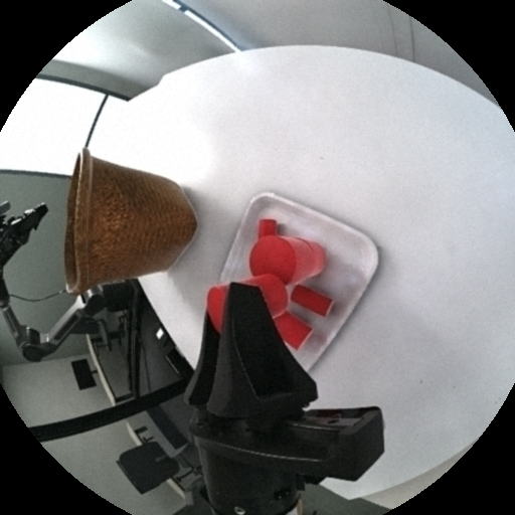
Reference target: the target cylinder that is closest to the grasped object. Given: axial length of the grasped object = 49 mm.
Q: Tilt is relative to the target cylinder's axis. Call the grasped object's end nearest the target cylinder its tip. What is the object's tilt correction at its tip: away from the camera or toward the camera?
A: The tip needs 15° away from the camera.
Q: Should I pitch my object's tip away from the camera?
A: Yes.
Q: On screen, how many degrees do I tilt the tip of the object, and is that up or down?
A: 3°, down
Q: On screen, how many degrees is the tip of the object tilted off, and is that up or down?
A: 3°, up
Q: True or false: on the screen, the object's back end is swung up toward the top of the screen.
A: False
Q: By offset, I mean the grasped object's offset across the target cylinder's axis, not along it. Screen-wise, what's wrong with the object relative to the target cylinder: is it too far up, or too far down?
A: It's too far down on the screen.
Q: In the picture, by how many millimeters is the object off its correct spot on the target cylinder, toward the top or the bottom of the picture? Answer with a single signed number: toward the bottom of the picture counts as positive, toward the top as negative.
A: +26.3 mm
